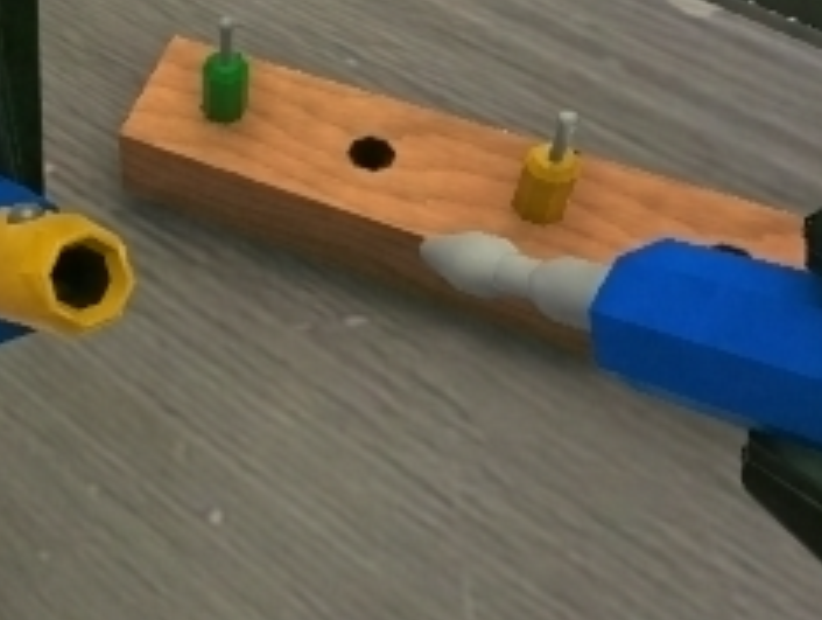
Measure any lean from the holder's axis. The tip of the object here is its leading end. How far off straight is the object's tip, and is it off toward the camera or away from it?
3°, toward the camera
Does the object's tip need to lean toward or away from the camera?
It needs to lean away from the camera.
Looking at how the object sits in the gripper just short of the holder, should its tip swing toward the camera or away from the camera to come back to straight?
Its tip should swing 3° away from the camera.
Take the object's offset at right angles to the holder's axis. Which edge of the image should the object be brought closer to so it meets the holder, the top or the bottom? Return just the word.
bottom
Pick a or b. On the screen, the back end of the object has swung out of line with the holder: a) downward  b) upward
a
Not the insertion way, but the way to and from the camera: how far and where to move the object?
6.2 mm closer to the camera
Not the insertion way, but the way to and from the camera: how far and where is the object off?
6.2 mm too far from the camera
